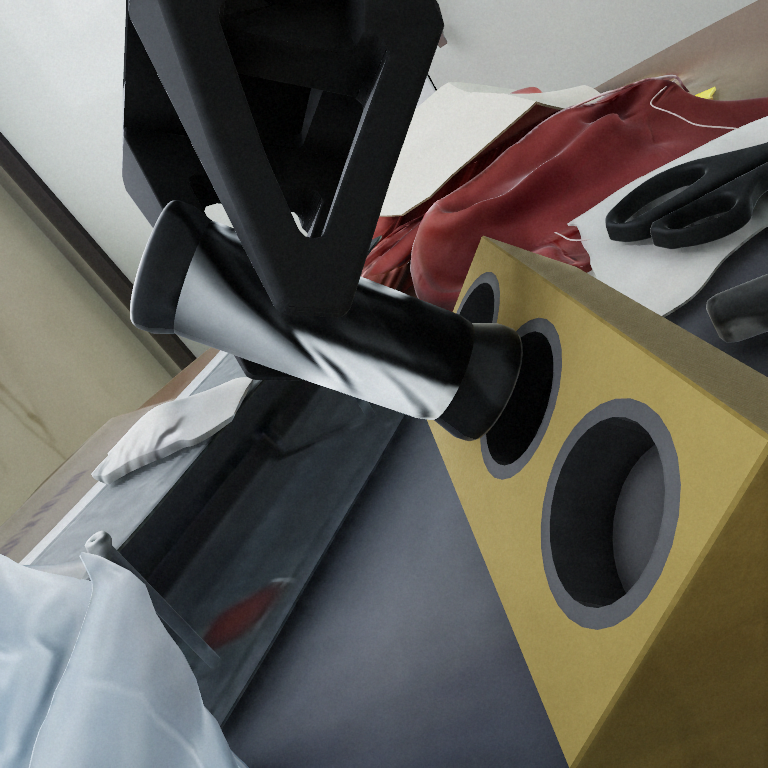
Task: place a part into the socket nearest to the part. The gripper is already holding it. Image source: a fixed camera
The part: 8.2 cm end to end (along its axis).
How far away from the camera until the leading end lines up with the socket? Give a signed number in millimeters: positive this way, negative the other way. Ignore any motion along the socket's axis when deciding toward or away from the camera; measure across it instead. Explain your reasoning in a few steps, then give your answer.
Leading end at (493, 385), socket at (516, 397)
Gap along the axis ≈ 3.7 mm
Pushed straight in, it lands at (507, 389)
Its miss has a component of 11.2 px farther from the camera
Scale that way ≈ 1.77 px/mm
Offset = 11.2 / 1.77 = 6.3 mm
So: -6.3

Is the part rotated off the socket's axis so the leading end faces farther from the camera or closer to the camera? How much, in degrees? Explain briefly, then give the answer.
If it were straight, the part would be seen about 67° from end-on
It's seen about 67° from end-on
Its tail end leans 67 - 67 = 0°
So: 0°

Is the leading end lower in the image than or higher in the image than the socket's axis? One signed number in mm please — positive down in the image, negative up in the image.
-1.3
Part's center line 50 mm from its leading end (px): (296, 313)
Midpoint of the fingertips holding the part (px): (294, 349)
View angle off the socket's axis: 65°
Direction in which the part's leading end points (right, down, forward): [0.92, 0.32, 0.24]
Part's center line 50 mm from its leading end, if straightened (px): (291, 329)
